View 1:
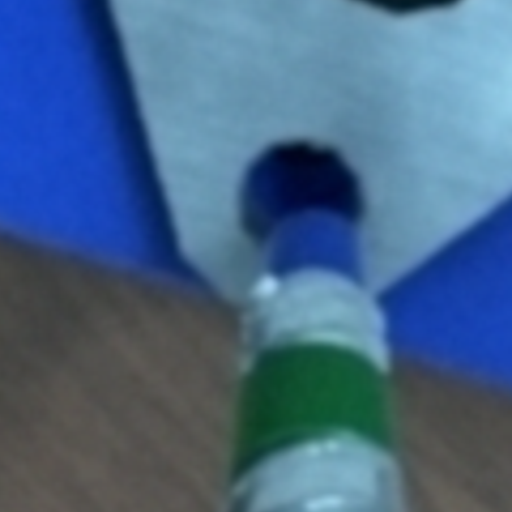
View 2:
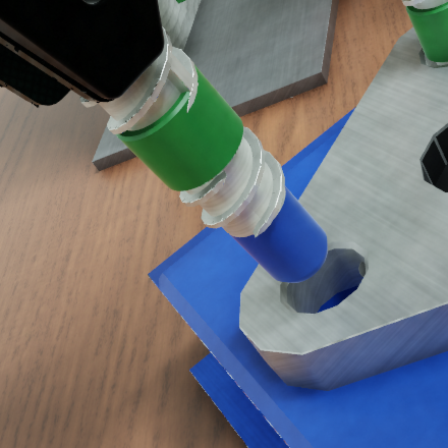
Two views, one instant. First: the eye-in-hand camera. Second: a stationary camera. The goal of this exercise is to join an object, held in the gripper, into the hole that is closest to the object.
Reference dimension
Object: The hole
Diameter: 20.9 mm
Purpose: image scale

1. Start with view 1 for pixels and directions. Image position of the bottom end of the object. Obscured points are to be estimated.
(314, 241)
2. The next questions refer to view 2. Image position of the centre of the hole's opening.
(323, 277)
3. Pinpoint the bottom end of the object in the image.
(303, 260)
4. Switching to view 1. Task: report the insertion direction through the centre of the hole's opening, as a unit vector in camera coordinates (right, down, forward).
[-0.02, -0.44, 0.90]
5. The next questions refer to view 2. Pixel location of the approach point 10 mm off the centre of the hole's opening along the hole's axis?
(304, 248)
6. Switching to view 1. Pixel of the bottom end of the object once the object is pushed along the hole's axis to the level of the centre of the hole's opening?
(315, 220)
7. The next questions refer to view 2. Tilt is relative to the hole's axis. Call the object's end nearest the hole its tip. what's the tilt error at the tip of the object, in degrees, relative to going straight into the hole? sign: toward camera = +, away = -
-5.1°
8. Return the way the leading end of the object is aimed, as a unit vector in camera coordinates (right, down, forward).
[0.54, 0.50, 0.68]
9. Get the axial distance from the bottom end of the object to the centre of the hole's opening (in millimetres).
10
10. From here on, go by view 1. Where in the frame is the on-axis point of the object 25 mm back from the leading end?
(314, 333)
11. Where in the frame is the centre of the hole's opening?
(300, 202)
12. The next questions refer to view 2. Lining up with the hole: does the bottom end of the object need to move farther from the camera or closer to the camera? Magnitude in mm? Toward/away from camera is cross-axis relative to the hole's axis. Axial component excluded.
4 mm farther
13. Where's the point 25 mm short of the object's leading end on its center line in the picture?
(242, 193)
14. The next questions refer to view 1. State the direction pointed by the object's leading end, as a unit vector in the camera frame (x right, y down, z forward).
[-0.02, -0.58, 0.81]
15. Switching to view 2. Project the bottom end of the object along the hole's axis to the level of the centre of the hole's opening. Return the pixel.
(322, 289)
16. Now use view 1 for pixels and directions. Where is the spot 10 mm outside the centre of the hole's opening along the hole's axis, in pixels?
(299, 223)
